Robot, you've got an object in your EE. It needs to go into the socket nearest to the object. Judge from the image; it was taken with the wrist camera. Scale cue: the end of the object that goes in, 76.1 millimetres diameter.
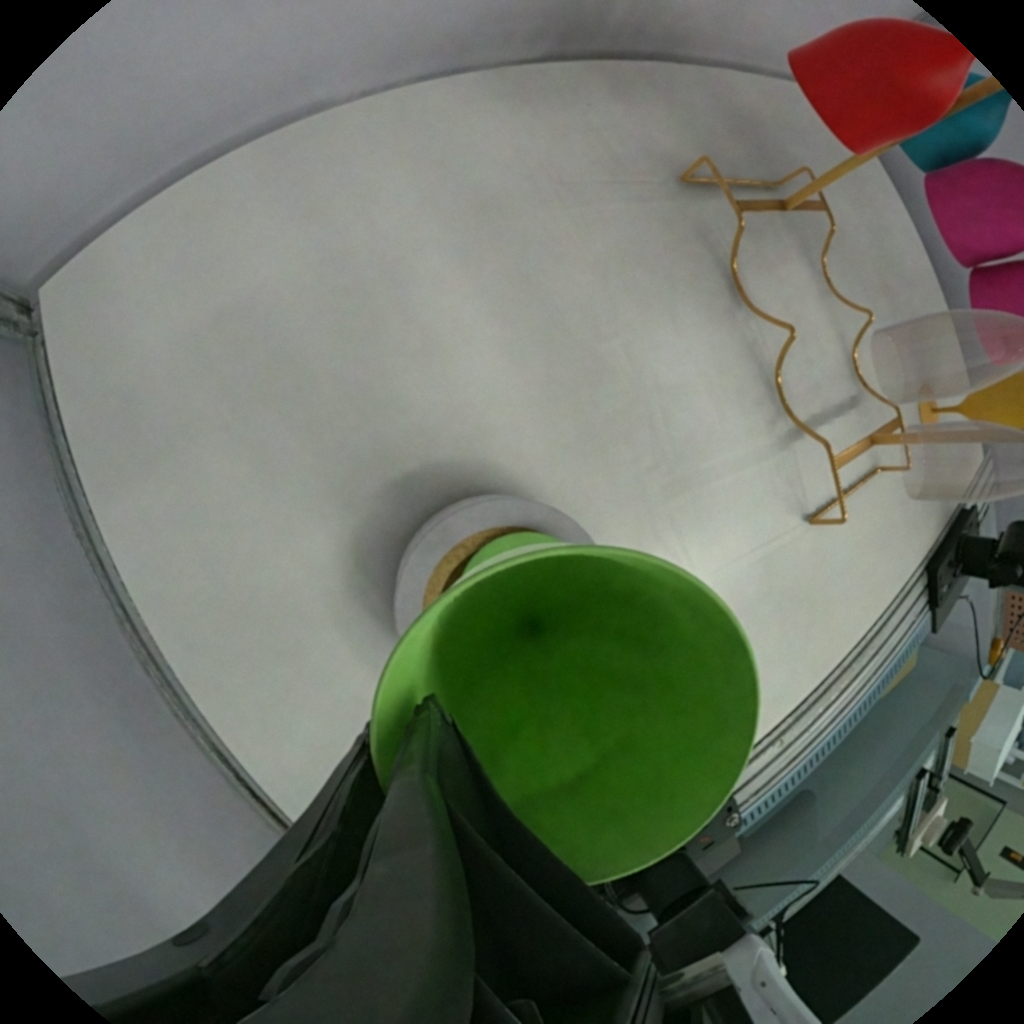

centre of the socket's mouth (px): (508, 610)
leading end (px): (526, 600)
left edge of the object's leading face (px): (457, 601)
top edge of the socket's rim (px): (508, 541)
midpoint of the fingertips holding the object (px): (393, 704)
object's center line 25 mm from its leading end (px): (529, 609)
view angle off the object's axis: 11.3°
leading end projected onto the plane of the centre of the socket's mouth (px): (522, 596)
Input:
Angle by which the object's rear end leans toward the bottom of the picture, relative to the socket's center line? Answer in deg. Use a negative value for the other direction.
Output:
-4.8
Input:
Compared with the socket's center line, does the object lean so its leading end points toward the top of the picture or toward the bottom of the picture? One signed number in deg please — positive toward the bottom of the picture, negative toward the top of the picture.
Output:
+4.8
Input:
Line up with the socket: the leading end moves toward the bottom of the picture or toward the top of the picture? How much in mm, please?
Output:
8.3 mm down
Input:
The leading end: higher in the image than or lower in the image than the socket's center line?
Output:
higher
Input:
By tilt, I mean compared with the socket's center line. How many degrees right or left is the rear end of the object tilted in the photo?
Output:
10.7° left.
